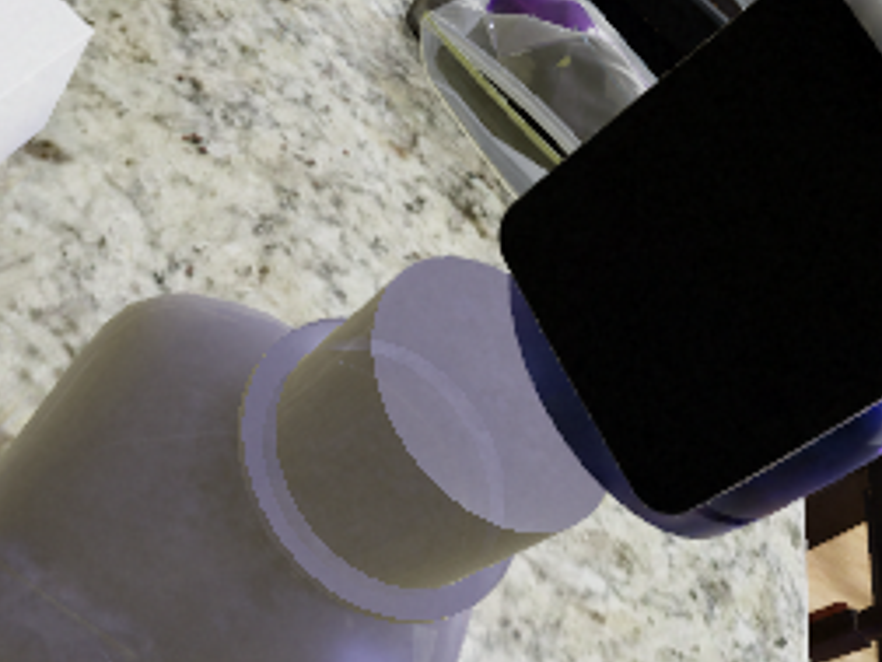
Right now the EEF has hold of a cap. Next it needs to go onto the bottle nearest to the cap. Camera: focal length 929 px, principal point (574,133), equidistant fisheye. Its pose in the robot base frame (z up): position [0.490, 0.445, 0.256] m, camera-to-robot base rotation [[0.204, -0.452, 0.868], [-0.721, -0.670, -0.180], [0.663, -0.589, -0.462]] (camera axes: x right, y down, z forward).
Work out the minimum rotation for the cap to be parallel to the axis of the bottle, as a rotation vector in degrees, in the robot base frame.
[-4, -3, 0]

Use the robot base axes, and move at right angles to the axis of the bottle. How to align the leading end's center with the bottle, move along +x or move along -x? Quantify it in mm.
-x, 2.6 mm

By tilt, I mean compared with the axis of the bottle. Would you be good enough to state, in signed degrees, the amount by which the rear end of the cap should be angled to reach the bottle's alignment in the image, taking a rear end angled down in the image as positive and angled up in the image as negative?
-2°

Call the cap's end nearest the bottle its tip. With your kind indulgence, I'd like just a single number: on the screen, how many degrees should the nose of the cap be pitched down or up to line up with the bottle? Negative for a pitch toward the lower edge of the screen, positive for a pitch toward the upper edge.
-2°

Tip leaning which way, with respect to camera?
Toward the camera.

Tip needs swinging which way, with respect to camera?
Away from the camera.

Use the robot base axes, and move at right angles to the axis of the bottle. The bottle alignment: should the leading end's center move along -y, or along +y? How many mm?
+y, 7.0 mm

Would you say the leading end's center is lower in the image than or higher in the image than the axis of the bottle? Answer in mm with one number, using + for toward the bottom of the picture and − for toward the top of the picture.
5.1

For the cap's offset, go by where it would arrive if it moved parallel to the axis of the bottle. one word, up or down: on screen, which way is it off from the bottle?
down

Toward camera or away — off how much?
5.4 mm away from the camera.
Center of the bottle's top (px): (504,387)
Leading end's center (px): (644,368)
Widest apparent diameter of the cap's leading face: 368 px
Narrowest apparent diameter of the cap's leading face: 182 px
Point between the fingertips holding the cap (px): (710,338)
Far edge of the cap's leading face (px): (703,321)
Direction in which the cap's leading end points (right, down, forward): [-0.72, 0.57, 0.40]
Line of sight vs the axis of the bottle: 49°

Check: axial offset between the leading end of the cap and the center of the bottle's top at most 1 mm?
No
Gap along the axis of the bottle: 9.1 mm
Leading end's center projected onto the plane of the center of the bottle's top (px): (571,415)
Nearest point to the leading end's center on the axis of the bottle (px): (576,337)
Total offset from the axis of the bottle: 7.4 mm
